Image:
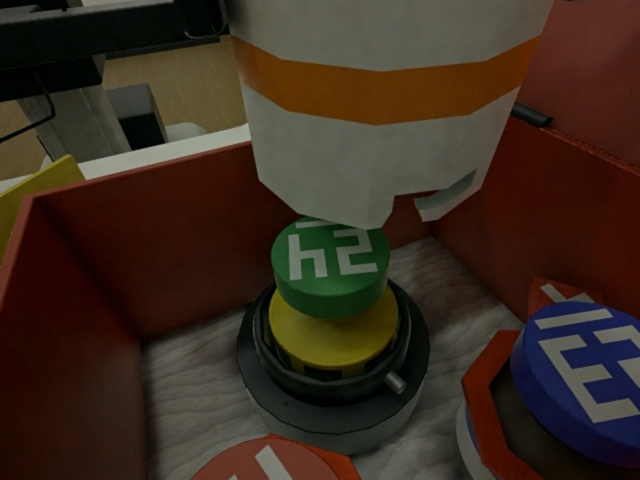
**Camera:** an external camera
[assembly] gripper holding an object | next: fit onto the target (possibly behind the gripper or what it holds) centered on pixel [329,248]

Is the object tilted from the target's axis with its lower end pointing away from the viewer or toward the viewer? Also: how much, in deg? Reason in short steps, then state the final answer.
Lower end at [367, 148]
30 mm back along its center line: [376, 31]
If it were straight, that would be at [371, 28]
The difference has a component of 3.1 px toward the viewer
At about 1.11 px/mm, that's 3.1 / 1.11 = 2.8 mm
Its upper end leans asin(2.8 / 30) = 5° that way, so its lower end points away from the viewer
Answer: away, 5°

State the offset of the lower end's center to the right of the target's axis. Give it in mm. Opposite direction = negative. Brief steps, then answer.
Lower end at [367, 148], target at [329, 248]
Gap along the axis ≈ 19.0 mm
Pushed straight on, it lands at [365, 202]
Its miss has a component of 35.1 px to the right
Scale that way ≈ 3.36 px/mm
Offset = 35.1 / 3.36 = 10.4 mm
Answer: 10.4

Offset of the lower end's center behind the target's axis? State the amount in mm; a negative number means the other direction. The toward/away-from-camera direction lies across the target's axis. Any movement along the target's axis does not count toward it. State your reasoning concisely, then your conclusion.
Lower end at [367, 148], target at [329, 248]
Gap along the axis ≈ 19.0 mm
Pushed straight on, it lands at [365, 202]
Its miss has a component of 45.4 px away from the viewer
Scale that way ≈ 2.15 px/mm
Offset = 45.4 / 2.15 = 21.1 mm
Answer: 21.1

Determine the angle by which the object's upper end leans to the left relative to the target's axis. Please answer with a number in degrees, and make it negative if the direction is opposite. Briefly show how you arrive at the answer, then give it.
Lower end at [367, 148]
30 mm back along its center line: [376, 31]
If it were straight, that would be at [371, 28]
The difference has a component of 4.2 px to the right
At about 4.52 px/mm, that's 4.2 / 4.52 = 0.9 mm
Its upper end leans asin(0.9 / 30) = 2° that way, so its lower end points to the left
Answer: -2

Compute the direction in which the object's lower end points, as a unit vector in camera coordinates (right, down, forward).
[0.03, 0.67, 0.74]

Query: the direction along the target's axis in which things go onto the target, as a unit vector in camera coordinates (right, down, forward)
[0.05, 0.74, 0.67]

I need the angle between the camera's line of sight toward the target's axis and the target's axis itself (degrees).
46°

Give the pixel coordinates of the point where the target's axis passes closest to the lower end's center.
[327, 192]
